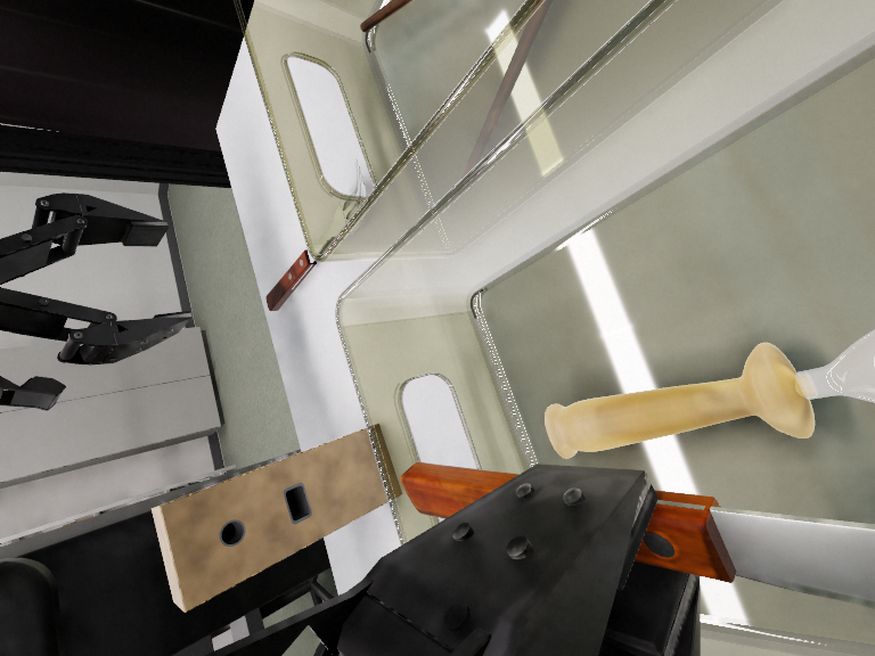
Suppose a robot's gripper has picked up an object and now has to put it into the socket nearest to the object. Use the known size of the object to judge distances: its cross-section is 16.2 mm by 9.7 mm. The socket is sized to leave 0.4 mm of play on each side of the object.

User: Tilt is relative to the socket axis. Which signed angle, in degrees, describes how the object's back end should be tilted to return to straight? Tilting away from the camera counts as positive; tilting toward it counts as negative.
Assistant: +2°
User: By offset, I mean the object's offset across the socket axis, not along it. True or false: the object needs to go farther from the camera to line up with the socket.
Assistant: True
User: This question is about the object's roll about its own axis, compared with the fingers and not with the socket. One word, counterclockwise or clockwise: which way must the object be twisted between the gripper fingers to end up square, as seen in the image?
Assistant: counterclockwise
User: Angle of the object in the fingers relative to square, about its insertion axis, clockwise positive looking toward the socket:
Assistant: +4°
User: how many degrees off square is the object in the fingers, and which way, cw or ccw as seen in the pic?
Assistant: 4° cw
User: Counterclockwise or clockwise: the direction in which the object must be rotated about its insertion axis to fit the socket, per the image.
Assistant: clockwise
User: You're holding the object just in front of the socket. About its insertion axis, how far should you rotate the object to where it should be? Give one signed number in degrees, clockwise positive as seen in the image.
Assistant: +16°
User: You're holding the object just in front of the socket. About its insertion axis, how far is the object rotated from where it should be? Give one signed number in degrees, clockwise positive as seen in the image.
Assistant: -16°
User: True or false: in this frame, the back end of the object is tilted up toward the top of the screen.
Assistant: False
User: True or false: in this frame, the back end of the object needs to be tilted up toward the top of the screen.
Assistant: True
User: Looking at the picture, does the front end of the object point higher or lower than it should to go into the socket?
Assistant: higher
